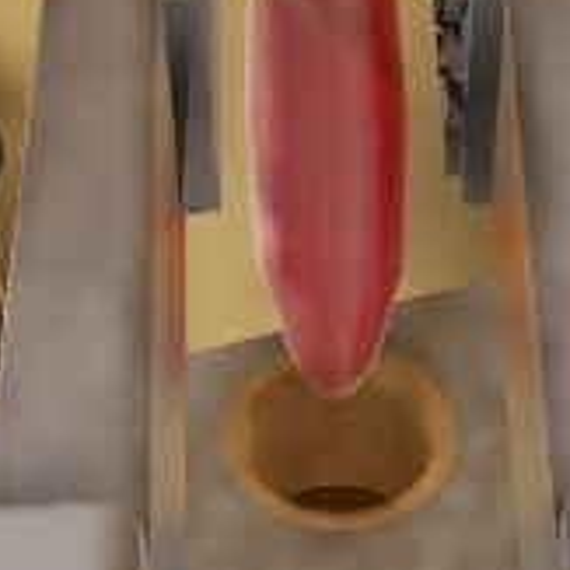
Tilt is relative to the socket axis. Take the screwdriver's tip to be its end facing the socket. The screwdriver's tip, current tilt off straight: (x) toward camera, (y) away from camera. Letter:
x

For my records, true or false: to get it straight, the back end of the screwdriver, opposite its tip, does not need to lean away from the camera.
True

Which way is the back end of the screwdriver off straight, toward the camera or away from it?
Away from the camera, by 4°.

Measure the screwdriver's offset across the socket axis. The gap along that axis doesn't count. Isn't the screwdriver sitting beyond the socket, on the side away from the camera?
Yes
